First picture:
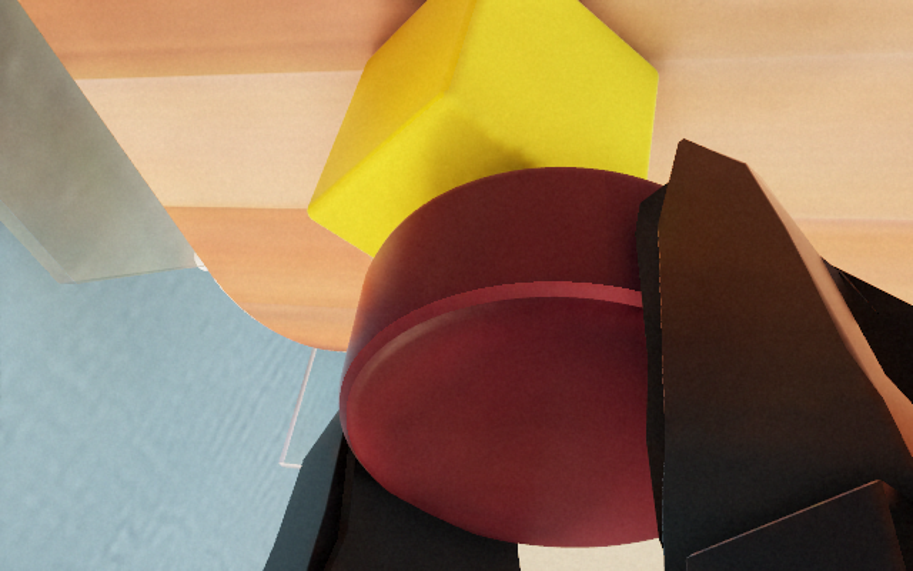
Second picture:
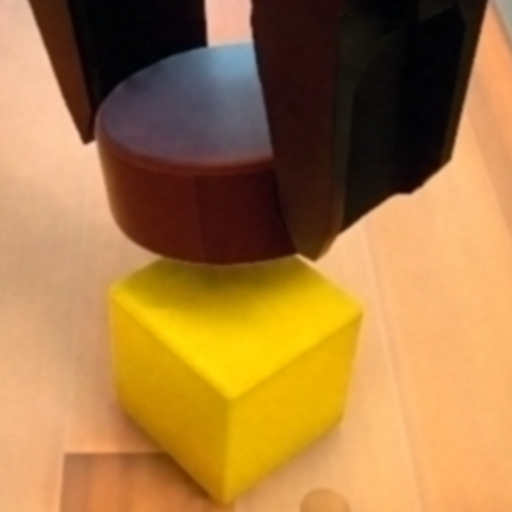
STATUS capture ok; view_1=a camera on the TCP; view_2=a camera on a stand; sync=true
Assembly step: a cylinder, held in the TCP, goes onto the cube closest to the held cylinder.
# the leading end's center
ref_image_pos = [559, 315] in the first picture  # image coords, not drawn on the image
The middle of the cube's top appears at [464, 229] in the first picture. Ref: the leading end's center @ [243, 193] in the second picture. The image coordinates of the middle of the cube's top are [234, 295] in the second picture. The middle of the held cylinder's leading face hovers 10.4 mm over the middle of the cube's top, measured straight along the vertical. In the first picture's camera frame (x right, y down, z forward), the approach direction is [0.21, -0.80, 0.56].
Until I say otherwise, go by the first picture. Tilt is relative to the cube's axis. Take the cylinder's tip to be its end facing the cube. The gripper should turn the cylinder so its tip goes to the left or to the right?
So the tip goes to the right.

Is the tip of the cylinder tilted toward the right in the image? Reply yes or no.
no

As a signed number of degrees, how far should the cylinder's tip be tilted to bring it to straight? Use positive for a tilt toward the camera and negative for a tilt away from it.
+10°

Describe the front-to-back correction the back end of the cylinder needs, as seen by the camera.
Leaning away from the camera

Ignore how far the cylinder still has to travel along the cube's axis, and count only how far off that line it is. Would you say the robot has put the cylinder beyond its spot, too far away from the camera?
No

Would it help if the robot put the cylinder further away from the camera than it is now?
Yes

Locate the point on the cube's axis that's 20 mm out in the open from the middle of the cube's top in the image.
[425, 376]

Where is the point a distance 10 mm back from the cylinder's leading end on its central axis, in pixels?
[557, 389]

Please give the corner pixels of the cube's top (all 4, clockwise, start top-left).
[300, 216], [444, 94], [643, 245], [478, 327]

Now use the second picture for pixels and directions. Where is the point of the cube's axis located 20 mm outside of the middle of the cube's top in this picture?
[240, 196]

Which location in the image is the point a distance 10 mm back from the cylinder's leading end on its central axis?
[237, 136]

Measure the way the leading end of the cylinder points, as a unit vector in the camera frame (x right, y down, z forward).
[0.14, 0.77, 0.62]

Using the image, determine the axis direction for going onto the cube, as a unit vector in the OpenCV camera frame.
[0.01, 0.69, 0.73]

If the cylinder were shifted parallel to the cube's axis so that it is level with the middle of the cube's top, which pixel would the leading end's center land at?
[240, 242]

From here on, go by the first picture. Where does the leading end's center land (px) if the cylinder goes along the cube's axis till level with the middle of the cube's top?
[571, 241]

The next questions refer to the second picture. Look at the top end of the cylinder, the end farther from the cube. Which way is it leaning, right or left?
Left

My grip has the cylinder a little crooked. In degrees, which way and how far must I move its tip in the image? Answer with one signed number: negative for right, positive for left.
8°
